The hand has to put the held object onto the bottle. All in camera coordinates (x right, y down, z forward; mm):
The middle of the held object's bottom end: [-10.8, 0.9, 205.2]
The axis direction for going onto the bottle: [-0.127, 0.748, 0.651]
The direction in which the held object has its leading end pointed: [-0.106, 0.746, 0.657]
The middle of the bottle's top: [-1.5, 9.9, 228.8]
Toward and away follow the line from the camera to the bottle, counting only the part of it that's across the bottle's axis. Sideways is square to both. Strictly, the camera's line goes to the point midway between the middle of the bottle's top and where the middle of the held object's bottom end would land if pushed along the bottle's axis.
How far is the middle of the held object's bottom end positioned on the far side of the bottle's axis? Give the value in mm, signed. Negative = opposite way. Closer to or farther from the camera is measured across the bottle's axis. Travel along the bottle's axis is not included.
-12.8
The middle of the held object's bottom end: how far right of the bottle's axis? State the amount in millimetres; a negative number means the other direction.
-11.1
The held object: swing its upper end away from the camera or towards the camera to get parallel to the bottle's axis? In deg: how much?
0°
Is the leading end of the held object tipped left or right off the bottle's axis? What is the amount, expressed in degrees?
1° right
